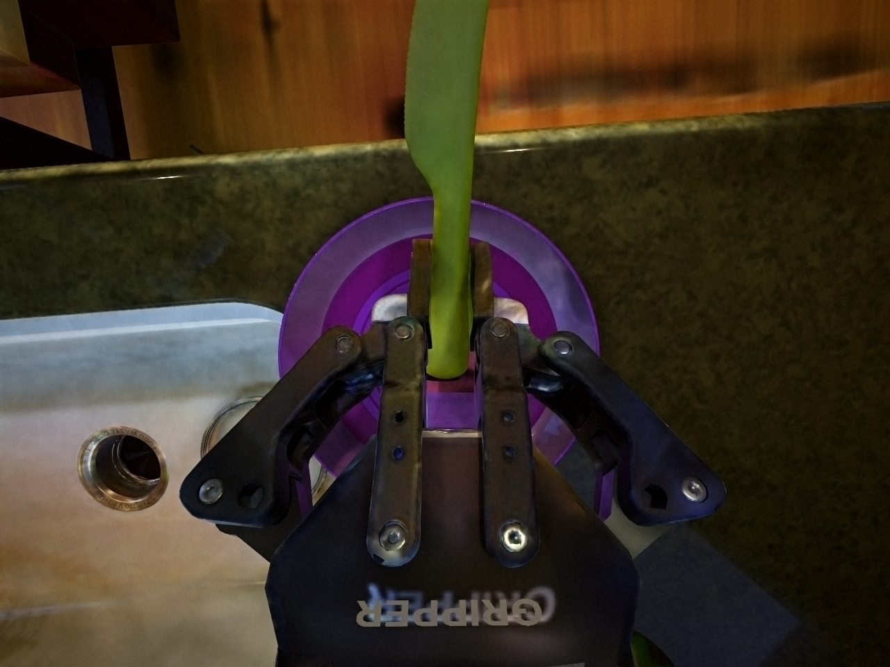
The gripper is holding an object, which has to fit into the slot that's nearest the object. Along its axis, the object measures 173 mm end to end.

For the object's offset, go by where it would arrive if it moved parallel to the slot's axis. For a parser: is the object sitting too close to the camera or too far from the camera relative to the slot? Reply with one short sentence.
It is too close to the camera.
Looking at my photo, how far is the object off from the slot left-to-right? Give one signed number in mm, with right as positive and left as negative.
+2 mm
